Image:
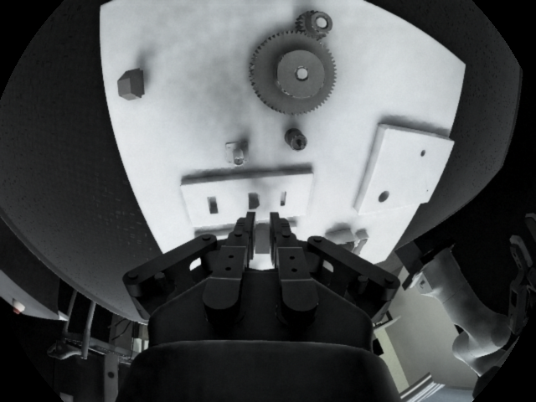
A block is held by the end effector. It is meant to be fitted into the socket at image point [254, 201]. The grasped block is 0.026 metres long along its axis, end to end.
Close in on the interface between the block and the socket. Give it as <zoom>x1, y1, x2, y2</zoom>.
<zoom>220, 170, 320, 270</zoom>
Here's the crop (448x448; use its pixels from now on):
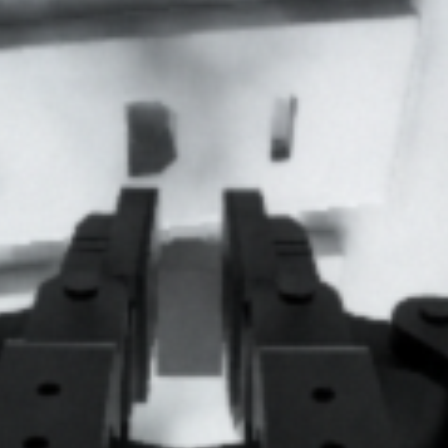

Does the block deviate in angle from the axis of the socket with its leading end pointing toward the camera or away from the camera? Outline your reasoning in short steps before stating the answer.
If it were straight, the block would be seen about 48° from end-on
It's seen about 20° from end-on
Its tail end leans 48 - 20 = 28° toward the camera, so its leading end points away from the camera
Answer: Away

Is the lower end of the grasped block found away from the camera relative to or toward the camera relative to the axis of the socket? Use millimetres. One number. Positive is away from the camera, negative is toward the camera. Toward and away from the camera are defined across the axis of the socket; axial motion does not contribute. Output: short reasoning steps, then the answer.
Leading end at x=190, y=276, socket at x=152, y=139
Gap along the axis ≈ 14.6 mm
Pushed straight in, it lands at x=179, y=228
Its miss has a component of 92.3 px away from the camera
Scale that way ≈ 3.56 px/mm
Offset = 92.3 / 3.56 = 25.9 mm
Answer: 25.9
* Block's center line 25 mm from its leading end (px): x=189, y=323
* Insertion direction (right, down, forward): [-0.19, -0.61, 0.77]
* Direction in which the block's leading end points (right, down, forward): [-0.01, -0.19, 0.98]
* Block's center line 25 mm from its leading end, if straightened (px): x=214, y=371
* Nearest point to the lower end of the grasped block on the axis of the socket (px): x=163, y=187
